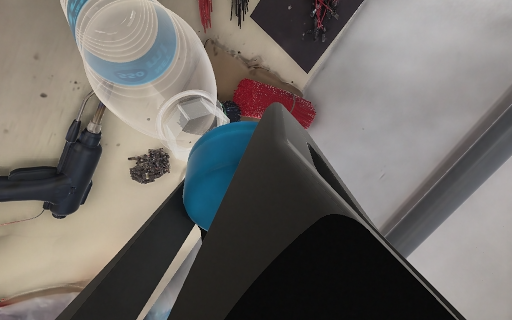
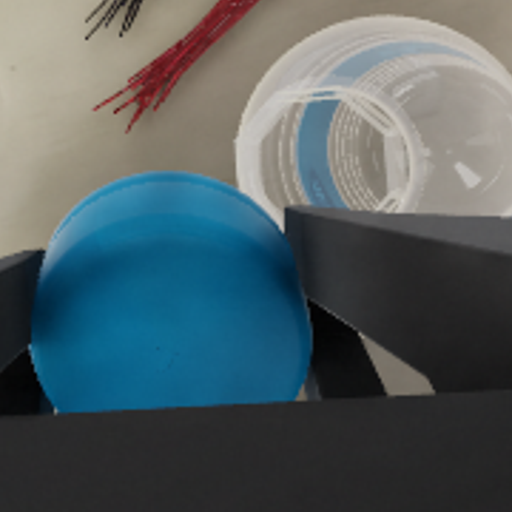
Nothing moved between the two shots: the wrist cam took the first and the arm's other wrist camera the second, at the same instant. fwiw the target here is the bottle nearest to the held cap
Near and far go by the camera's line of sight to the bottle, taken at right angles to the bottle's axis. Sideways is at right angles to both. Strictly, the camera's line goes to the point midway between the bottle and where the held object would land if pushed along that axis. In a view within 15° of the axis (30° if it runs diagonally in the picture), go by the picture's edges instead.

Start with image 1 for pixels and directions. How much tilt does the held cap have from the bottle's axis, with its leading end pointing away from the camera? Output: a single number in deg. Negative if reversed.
13
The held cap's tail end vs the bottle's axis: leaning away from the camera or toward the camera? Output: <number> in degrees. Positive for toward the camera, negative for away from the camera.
13
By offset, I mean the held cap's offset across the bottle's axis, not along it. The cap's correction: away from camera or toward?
Away from the camera.
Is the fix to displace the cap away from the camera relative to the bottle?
Yes
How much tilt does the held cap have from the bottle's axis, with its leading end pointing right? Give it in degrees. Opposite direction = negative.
25
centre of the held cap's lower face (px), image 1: (245,166)
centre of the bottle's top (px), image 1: (203,139)
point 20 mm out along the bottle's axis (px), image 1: (225,169)
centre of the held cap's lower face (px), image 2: (168,289)
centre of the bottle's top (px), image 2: (312,167)
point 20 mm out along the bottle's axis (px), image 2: (280,172)
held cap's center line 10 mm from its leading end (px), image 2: (168,331)
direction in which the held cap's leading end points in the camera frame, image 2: [0.08, -0.27, 0.96]
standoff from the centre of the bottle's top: 38 mm
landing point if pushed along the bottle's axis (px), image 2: (252,254)
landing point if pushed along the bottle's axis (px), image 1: (194,104)
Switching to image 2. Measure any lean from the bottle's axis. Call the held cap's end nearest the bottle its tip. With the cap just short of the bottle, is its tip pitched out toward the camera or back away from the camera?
Back away from the camera
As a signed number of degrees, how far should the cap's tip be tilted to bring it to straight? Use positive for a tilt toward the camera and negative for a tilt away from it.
+14°
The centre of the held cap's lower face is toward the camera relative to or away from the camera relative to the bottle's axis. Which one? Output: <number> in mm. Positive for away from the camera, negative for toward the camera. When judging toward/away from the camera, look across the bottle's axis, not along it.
14
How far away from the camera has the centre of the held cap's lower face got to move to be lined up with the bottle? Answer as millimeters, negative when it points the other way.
-14
